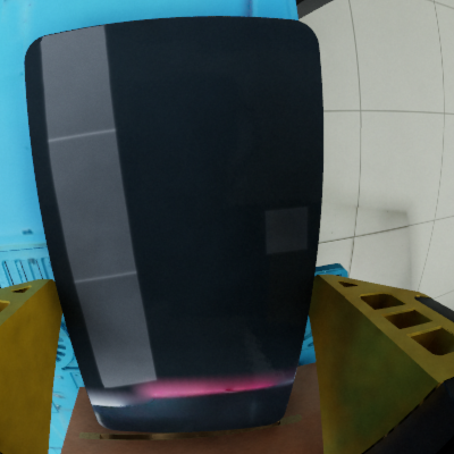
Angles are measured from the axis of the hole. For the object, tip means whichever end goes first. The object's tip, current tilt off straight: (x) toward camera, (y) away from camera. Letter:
x
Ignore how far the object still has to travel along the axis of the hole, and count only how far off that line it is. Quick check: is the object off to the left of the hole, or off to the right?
It's off to the right.
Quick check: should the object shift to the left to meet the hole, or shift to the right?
It should shift to the left.
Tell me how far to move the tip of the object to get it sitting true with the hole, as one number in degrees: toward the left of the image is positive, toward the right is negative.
-5°
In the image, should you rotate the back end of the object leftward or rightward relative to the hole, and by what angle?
Leftward, 5°
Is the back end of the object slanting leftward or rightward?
It slants rightward.
